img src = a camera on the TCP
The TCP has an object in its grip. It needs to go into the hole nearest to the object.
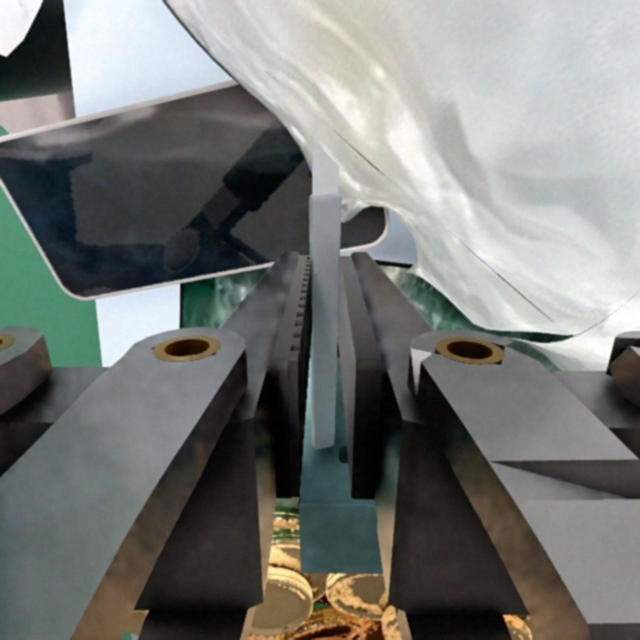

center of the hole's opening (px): (354,454)
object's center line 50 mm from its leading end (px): (324,317)
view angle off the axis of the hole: 41.4°
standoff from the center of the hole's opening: 3 mm
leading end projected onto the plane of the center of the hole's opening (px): (322,451)
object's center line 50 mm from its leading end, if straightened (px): (325,315)
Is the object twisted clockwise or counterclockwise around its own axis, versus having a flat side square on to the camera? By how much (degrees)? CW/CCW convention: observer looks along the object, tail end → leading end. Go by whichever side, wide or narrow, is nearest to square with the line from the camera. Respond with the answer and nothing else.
counterclockwise, 17.6°
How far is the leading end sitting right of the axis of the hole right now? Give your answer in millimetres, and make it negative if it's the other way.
-11
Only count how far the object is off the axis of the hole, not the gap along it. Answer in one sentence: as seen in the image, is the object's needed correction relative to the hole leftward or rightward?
Its needed correction is rightward.
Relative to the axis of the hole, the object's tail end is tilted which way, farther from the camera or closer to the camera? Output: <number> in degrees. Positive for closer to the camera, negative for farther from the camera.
+1.3
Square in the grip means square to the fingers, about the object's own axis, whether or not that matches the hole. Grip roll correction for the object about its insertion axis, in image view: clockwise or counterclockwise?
clockwise
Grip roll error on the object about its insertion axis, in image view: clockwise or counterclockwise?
counterclockwise
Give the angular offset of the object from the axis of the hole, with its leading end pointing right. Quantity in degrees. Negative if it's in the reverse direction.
+0.3
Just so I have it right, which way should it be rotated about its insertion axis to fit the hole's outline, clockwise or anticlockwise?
Clockwise
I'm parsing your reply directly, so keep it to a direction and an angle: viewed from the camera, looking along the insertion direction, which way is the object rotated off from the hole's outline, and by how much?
counterclockwise 17.3°
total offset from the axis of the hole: 11 mm
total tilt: 1.4°
